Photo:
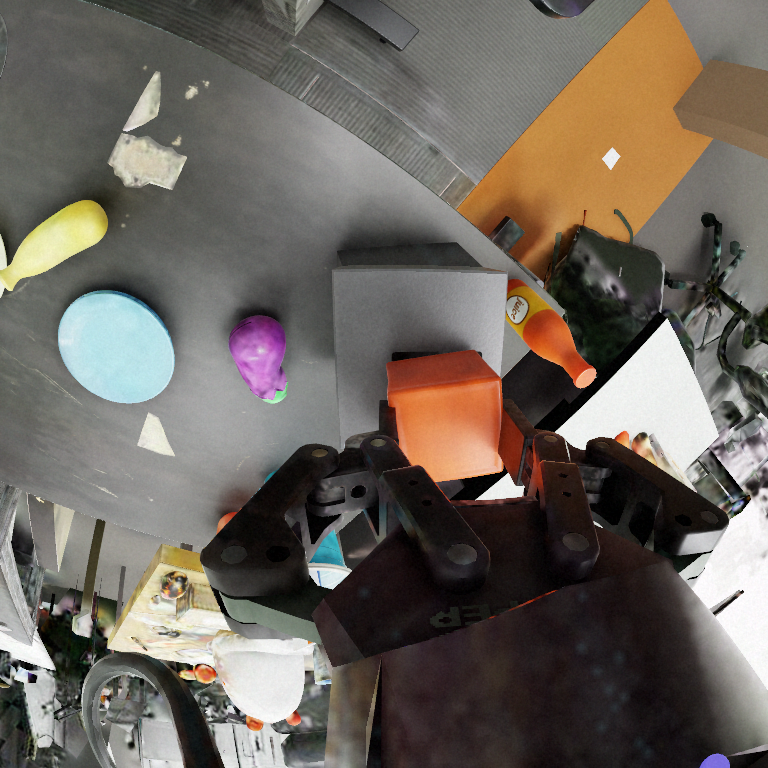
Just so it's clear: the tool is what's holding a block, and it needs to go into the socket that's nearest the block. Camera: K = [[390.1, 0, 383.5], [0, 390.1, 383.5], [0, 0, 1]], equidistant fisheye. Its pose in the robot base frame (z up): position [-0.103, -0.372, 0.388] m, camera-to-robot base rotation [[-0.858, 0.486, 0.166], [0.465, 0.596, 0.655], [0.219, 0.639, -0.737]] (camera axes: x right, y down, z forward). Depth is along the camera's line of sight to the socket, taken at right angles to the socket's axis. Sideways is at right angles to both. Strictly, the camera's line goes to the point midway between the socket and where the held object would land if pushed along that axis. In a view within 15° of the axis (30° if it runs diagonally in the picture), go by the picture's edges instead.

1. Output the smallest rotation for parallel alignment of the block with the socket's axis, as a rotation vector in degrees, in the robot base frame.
[1, 0, 0]

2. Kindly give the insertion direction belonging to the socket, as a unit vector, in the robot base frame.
[0.00, 0.41, -0.91]

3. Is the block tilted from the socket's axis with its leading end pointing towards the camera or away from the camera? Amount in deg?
1° towards

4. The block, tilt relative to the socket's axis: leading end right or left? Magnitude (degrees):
0°

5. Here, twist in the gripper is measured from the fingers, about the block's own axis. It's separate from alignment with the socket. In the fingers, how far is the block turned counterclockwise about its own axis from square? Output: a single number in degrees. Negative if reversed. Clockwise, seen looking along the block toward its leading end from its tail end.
+8

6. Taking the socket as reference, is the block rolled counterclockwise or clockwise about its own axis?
counterclockwise
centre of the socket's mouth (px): [435, 394]
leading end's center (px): [435, 396]
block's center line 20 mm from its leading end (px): [440, 411]
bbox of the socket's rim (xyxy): [390, 351, 482, 433]
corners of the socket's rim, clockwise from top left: [391, 351], [482, 351], [475, 432], [390, 433]
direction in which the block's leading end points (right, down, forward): [-0.01, -0.35, 0.94]
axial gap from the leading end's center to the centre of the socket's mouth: 2 mm
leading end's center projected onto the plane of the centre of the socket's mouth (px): [434, 394]
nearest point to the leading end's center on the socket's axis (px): [436, 395]
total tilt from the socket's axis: 1°
